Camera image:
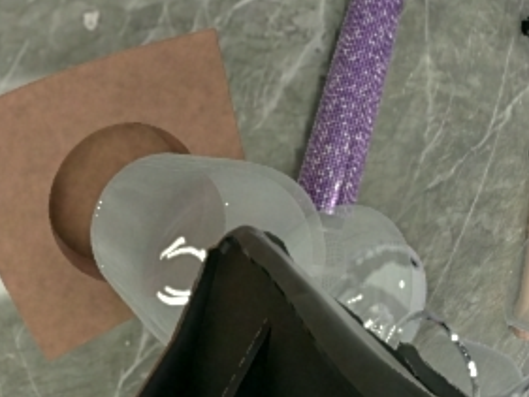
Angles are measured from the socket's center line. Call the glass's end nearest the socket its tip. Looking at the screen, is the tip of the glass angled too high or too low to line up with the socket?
Too low
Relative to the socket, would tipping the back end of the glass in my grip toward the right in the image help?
No
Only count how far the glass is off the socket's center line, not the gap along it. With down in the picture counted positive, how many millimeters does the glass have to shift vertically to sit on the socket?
-13.0 mm
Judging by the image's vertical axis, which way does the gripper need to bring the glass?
Up
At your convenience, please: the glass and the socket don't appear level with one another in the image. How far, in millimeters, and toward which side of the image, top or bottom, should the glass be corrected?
Toward the top, 13.0 mm
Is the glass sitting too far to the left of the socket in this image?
No
